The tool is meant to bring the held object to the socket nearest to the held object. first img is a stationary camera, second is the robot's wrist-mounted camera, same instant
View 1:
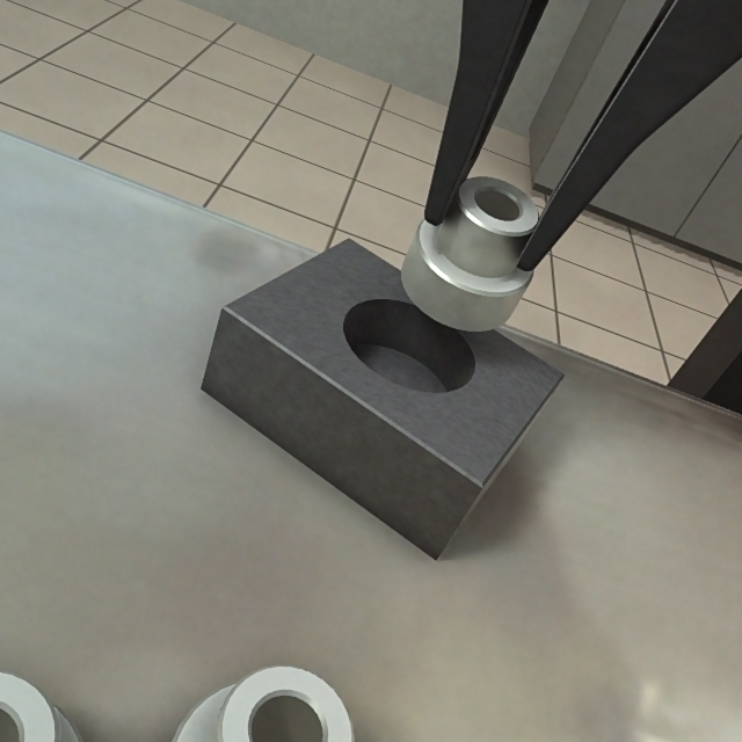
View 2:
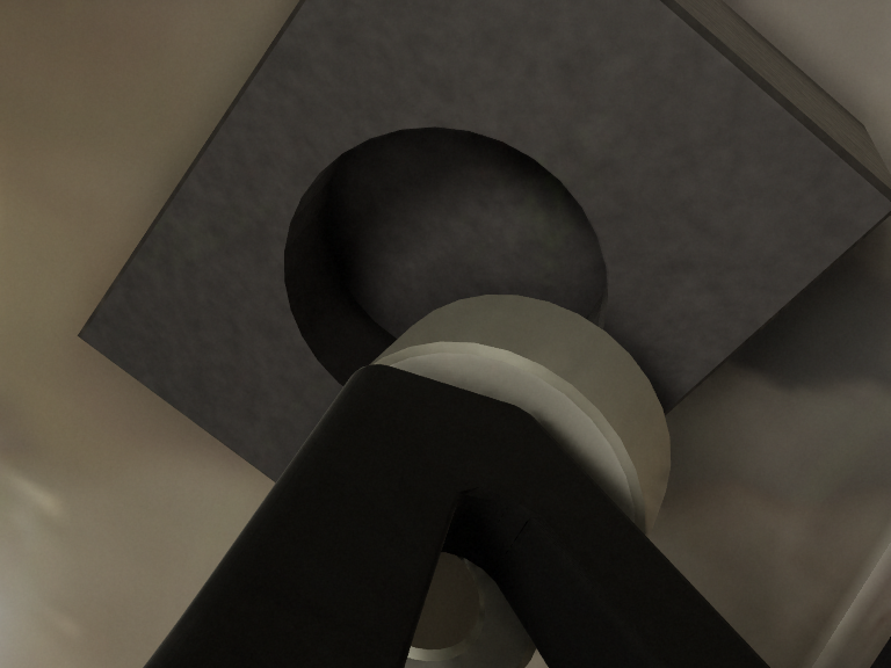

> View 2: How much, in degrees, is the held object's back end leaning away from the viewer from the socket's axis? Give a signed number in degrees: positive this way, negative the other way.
-1
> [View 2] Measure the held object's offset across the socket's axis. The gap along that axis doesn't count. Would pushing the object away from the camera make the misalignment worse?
Yes
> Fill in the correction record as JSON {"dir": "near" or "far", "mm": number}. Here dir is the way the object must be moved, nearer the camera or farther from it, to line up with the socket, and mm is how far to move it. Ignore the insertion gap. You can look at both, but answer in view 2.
{"dir": "near", "mm": 6}
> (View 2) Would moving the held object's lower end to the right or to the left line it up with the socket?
left
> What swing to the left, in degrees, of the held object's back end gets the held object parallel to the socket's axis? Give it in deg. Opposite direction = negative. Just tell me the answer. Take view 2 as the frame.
-10
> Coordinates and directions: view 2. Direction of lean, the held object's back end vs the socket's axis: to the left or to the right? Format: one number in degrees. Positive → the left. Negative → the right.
10
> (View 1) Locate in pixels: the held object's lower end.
(458, 286)
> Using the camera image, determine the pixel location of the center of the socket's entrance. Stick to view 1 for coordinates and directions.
(410, 343)
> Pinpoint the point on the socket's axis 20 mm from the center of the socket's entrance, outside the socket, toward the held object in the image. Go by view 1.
(441, 277)
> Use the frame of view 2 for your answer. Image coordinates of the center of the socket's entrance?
(441, 288)
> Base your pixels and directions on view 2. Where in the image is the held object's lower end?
(515, 440)
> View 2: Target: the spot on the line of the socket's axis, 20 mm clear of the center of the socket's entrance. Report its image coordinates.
(395, 382)
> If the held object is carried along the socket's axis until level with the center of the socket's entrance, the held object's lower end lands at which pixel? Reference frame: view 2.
(532, 376)
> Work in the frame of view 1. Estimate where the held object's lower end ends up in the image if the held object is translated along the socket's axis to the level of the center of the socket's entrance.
(439, 325)
